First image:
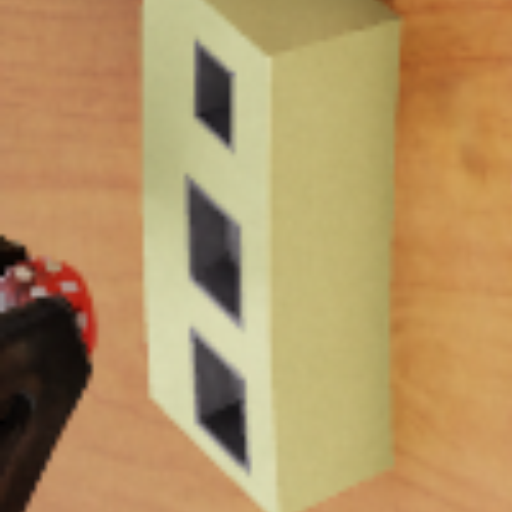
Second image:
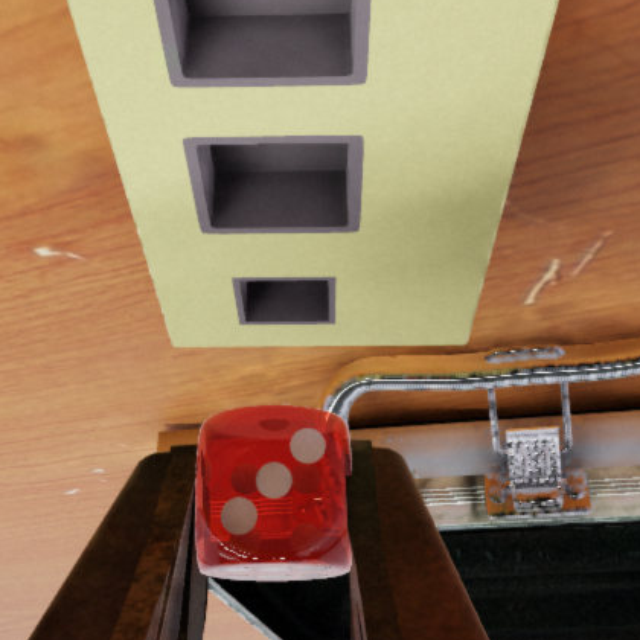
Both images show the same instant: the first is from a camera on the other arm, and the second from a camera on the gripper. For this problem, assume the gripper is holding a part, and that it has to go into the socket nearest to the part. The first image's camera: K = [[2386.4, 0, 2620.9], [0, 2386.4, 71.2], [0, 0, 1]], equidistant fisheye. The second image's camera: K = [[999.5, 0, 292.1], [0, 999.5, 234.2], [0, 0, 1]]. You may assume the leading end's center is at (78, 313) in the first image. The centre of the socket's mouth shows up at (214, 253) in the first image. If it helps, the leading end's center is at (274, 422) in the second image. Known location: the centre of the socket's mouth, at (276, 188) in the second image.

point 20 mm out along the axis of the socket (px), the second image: (274, 326)

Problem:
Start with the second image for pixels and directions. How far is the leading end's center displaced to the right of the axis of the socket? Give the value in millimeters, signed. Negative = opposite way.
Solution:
0.3

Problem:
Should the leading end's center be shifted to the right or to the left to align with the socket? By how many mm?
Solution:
left, 0.3 mm
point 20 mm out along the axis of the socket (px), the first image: (132, 284)
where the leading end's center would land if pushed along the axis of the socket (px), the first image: (213, 261)
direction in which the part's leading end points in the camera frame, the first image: [0.02, -0.11, 0.99]
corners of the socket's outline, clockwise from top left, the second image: (195, 144), (351, 142), (349, 226), (210, 228)
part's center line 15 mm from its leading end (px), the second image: (275, 564)
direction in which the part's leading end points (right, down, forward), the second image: [-0.01, -0.90, 0.43]

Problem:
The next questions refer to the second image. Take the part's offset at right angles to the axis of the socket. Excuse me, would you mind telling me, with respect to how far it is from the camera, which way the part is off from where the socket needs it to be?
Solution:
Too near the camera
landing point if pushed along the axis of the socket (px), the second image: (279, 179)

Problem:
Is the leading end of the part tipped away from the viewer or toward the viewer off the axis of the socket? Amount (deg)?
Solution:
toward, 7 degrees

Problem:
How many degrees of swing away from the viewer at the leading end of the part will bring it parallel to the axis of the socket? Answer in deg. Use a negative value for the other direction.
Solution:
7
